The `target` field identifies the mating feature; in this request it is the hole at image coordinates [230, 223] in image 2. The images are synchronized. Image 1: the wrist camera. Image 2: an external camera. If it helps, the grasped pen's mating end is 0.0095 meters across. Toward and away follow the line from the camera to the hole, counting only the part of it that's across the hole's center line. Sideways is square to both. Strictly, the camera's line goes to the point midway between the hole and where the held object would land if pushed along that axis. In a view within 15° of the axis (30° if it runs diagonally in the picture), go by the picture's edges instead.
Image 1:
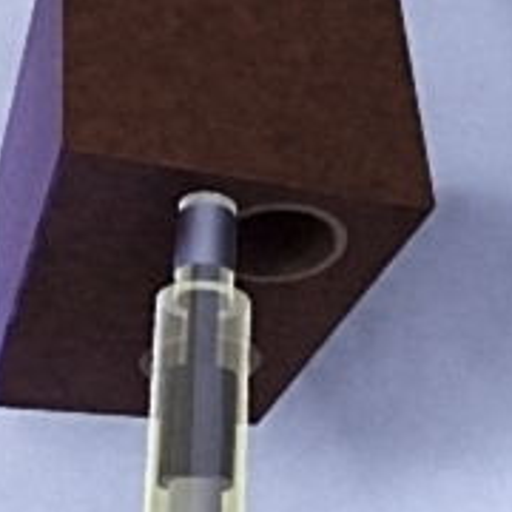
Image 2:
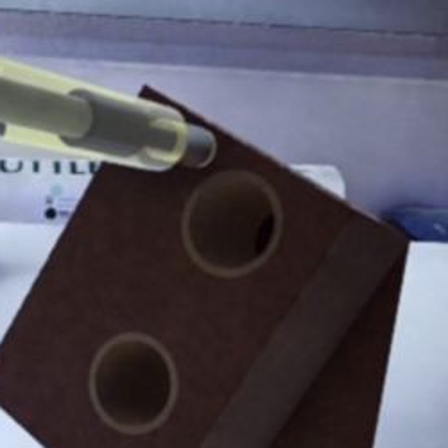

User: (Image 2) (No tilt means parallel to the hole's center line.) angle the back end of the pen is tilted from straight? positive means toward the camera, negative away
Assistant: -4°
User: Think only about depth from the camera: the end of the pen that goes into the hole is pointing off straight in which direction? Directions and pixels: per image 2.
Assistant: Toward the camera
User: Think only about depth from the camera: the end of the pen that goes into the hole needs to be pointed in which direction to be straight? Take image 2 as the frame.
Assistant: Away from the camera
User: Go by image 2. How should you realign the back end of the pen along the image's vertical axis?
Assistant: Tilt it up
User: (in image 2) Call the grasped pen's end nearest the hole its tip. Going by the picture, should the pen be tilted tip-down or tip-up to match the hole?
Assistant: tip-down
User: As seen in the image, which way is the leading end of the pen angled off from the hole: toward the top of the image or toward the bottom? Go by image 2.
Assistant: top
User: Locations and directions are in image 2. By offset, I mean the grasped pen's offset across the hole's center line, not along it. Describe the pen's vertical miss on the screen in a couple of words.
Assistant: Too far up
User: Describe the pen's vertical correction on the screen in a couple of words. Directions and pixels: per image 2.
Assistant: Move it down
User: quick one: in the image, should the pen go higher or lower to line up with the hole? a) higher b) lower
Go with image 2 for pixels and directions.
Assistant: b
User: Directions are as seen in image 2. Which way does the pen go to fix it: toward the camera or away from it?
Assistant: Toward the camera, 9.4 mm.
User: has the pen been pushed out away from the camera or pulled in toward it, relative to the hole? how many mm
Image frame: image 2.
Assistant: pushed out away from the camera, 9.4 mm
